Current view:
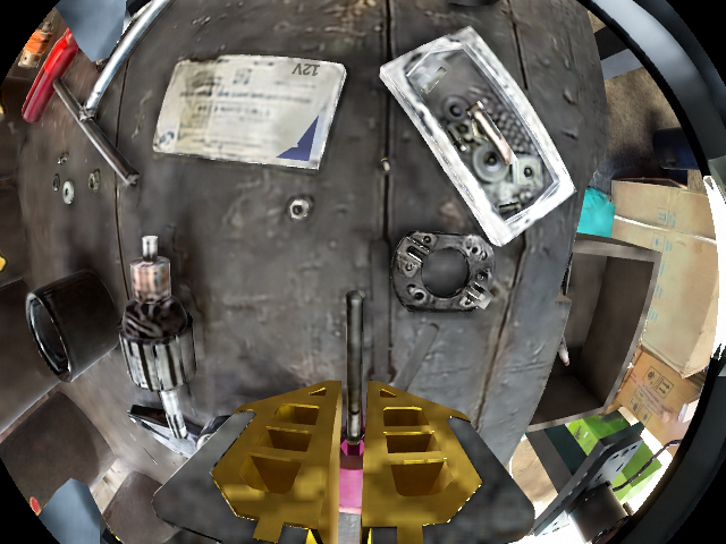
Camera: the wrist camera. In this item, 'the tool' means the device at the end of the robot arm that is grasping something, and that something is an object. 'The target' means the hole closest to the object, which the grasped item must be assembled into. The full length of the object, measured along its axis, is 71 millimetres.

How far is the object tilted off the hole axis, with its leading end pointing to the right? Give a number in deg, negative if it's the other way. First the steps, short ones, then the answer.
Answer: Leading end at [353, 438]
50 mm back along its center line: [354, 353]
If it were straight, that would be at [355, 334]
The difference has a component of 0.6 px to the left
At about 3.31 px/mm, that's 0.6 / 3.31 = 0.2 mm
Its tail end leans asin(0.2 / 50) = 0° that way
So: 0
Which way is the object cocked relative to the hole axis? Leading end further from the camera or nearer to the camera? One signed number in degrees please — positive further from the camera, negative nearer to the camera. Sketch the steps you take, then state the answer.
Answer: Leading end at [353, 438]
50 mm back along its center line: [354, 353]
If it were straight, that would be at [355, 334]
The difference has a component of 15.8 px nearer to the camera
At about 1.65 px/mm, that's 15.8 / 1.65 = 9.6 mm
Its tail end leans asin(9.6 / 50) = 11° that way, so its leading end points further from the camera
So: 11
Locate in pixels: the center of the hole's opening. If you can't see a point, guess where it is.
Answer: [353, 446]
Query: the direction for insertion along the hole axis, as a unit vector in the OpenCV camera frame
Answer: [-0.03, 0.96, 0.27]
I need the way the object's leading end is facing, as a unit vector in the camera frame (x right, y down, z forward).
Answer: [-0.03, 0.89, 0.45]
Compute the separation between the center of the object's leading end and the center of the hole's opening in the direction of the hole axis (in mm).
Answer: 5.1
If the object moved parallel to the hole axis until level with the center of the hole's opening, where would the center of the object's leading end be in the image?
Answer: [353, 445]
